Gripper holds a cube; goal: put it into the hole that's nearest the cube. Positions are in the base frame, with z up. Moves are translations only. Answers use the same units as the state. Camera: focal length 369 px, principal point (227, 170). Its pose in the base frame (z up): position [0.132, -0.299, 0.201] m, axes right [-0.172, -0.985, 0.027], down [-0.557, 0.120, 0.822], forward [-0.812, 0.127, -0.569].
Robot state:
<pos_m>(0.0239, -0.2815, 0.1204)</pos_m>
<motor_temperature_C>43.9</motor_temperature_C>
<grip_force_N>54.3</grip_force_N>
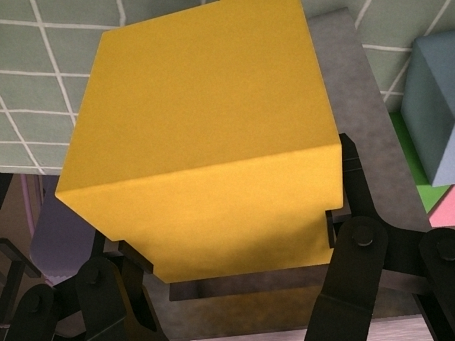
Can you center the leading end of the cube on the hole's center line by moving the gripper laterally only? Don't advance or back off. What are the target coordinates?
(0.0240, -0.2823, 0.1248)
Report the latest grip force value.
54.3 N
